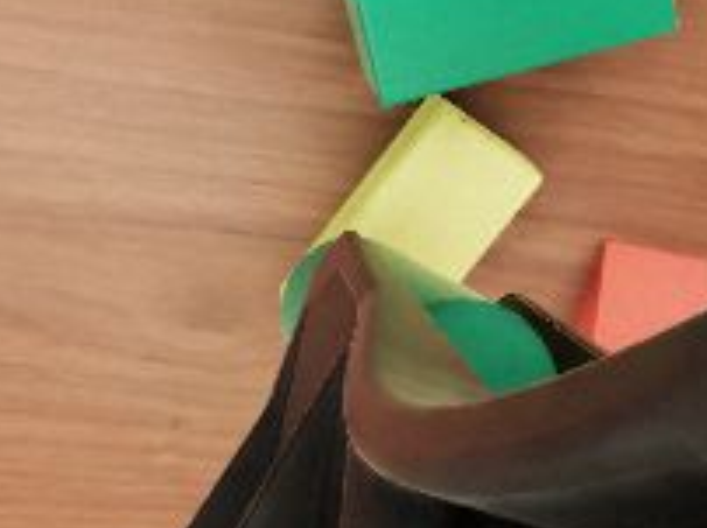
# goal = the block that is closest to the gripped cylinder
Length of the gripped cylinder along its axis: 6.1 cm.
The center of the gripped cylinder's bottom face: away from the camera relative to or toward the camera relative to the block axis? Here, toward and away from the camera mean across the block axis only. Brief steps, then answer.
Leading end at (349, 307), block at (411, 250)
Gap along the axis ≈ 9.4 mm
Pushed straight on, it lands at (345, 285)
Its miss has a component of 13.7 px away from the camera
Scale that way ≈ 4.1 px/mm
Offset = 13.7 / 4.1 = 3.3 mm
Final answer: away
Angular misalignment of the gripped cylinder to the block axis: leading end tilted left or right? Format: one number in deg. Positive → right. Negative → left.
-13
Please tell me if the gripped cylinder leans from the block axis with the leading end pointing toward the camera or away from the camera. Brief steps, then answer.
Leading end at (349, 307)
10 mm back along its center line: (362, 320)
If it were straight, that would be at (355, 334)
The difference has a component of 9.9 px toward the camera
At about 4.51 px/mm, that's 9.9 / 4.51 = 2.2 mm
Its tail end leans asin(2.2 / 10) = 13° that way, so its leading end points away from the camera
Final answer: away
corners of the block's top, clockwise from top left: (445, 106), (547, 179), (380, 383), (277, 321)
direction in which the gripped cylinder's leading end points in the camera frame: [-0.23, 0.04, 0.97]
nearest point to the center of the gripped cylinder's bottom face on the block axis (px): (420, 271)
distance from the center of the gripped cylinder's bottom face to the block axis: 16.6 mm
